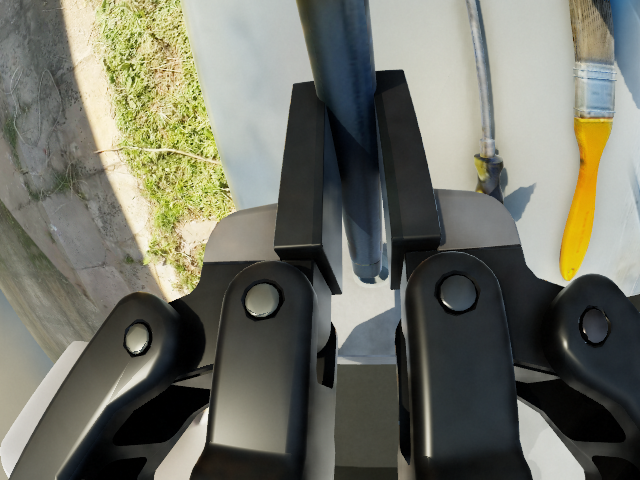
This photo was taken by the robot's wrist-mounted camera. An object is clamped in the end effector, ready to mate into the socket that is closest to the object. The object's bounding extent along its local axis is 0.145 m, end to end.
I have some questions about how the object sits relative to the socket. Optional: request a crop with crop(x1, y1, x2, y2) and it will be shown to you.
crop(320, 200, 420, 300)
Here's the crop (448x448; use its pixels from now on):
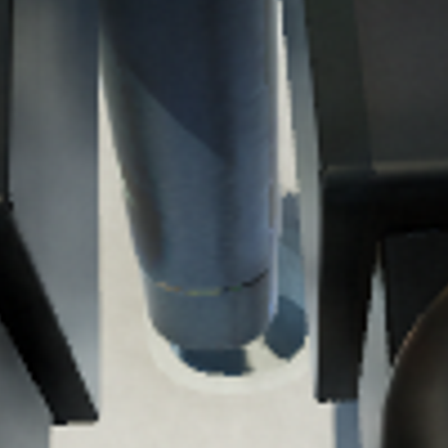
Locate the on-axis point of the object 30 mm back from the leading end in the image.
[192, 87]
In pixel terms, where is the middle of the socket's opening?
[236, 305]
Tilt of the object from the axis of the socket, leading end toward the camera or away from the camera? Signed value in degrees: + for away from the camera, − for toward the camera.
-4
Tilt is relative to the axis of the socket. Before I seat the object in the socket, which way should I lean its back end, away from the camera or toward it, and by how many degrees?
Toward the camera, by 4 degrees.
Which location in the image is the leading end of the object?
[212, 296]
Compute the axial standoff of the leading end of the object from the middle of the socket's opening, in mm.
3.3 mm
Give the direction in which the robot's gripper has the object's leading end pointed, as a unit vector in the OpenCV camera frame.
[0.17, 0.51, 0.84]
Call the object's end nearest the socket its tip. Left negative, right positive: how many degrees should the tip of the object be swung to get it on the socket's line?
4°
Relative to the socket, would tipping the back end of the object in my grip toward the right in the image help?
No
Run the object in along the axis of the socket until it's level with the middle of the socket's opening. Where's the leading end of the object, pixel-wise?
[216, 311]
